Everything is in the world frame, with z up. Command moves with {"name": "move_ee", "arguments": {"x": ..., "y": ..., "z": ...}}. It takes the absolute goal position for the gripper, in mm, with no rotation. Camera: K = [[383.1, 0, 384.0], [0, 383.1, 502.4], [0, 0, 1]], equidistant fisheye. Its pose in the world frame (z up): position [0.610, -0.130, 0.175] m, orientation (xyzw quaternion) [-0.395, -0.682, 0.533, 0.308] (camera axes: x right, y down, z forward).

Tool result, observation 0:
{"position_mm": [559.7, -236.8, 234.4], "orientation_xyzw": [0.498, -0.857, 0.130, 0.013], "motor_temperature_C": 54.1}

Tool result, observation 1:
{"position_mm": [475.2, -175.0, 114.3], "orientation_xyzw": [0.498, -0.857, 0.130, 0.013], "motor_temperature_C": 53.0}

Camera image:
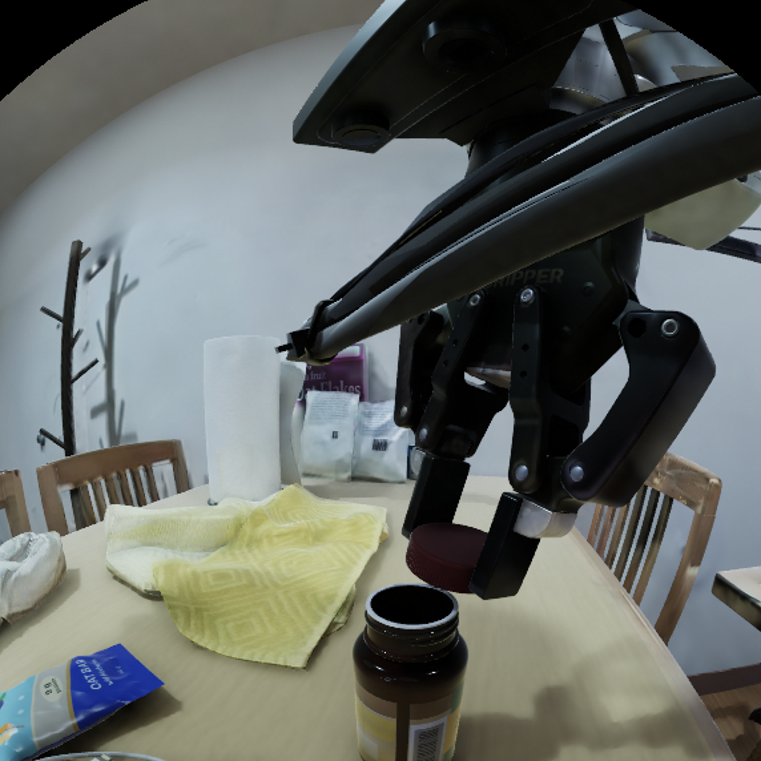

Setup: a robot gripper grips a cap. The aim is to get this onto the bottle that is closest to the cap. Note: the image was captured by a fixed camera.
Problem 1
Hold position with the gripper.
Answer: {"name": "move_ee", "arguments": {"x": 475.2, "y": -175.0, "z": 114.3}}
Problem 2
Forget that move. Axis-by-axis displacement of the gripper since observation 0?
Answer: [-84.5, 61.8, -120.1]
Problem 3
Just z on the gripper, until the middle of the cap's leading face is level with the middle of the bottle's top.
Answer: {"name": "move_ee", "arguments": {"x": 475.2, "y": -175.0, "z": 104.8}}
